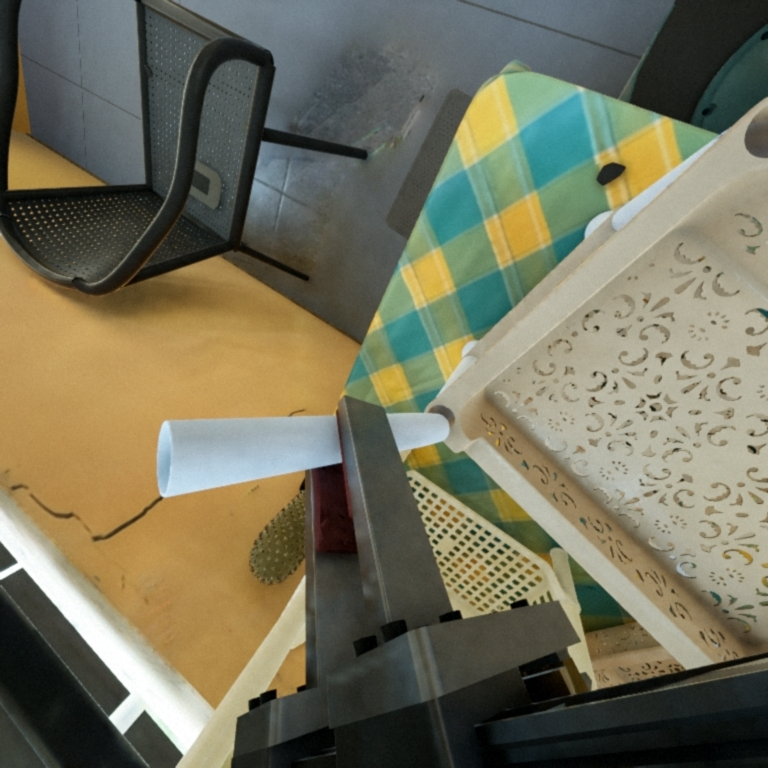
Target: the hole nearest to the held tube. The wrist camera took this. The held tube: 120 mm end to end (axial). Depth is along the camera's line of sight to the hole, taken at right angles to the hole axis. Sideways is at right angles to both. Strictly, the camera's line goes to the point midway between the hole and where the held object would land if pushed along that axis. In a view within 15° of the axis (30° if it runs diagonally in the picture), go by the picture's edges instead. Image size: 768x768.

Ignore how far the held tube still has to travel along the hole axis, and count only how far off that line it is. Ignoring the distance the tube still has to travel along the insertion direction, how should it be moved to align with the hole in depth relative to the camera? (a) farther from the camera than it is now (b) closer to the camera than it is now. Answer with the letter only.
b

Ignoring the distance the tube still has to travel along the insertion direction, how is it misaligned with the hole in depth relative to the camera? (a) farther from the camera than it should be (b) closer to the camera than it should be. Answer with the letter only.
a

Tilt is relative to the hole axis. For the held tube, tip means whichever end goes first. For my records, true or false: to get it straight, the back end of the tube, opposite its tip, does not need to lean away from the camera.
False

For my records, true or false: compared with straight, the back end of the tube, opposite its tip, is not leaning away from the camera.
True

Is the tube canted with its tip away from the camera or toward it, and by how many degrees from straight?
Tip away from the camera, 9°

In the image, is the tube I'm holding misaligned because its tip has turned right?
Yes

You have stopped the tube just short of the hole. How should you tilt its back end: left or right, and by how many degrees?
Right, 27°

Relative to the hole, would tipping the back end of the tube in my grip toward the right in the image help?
Yes
